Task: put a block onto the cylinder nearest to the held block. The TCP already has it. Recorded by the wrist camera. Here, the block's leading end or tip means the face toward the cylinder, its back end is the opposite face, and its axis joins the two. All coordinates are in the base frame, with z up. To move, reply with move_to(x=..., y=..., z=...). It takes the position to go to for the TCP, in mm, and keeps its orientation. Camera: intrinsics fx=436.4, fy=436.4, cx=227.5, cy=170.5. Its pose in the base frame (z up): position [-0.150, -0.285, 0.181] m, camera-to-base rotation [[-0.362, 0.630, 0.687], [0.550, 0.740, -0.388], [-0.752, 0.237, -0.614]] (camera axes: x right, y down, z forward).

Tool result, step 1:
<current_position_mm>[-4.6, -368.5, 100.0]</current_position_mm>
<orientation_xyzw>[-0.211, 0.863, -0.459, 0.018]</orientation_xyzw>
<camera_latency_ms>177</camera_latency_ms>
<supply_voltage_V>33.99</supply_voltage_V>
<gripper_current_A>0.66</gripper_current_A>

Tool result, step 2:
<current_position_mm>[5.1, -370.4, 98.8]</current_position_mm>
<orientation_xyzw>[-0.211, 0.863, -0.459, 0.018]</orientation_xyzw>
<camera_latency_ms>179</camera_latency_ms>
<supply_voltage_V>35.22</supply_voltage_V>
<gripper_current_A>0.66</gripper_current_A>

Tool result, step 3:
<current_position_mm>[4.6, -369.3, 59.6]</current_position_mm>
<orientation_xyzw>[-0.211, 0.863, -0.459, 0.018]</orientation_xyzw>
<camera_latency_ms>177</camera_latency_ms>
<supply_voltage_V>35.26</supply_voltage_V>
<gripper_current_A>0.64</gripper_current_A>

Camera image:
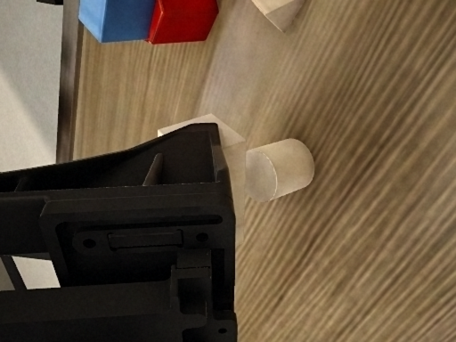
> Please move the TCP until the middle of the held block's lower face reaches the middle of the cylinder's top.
move_to(x=7.8, y=-368.0, z=39.5)
